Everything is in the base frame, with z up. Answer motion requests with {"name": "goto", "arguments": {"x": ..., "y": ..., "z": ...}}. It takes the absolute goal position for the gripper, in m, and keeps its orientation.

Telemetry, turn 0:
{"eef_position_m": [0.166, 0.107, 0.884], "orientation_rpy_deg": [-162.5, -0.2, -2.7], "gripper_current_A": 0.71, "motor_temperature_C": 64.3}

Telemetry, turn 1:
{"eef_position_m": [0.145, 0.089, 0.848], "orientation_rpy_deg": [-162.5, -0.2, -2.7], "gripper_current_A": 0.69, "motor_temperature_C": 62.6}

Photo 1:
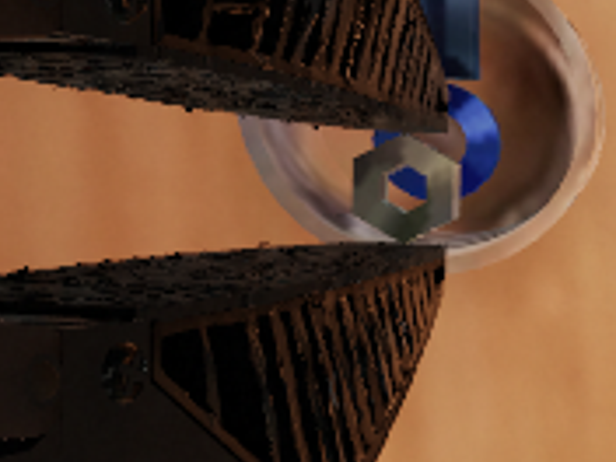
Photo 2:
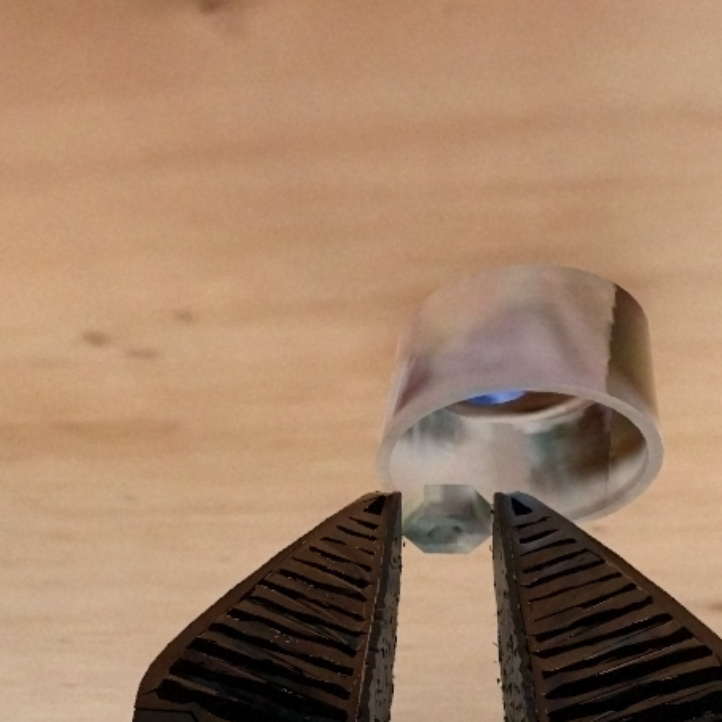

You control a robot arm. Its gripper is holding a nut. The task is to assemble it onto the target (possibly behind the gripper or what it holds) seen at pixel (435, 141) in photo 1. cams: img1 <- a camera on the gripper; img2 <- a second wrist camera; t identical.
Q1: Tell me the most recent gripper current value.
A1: 0.69 A

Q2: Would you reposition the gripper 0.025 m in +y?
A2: {"name": "goto", "arguments": {"x": 0.145, "y": 0.114, "z": 0.848}}

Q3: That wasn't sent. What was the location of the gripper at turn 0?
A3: [0.166, 0.107, 0.884]
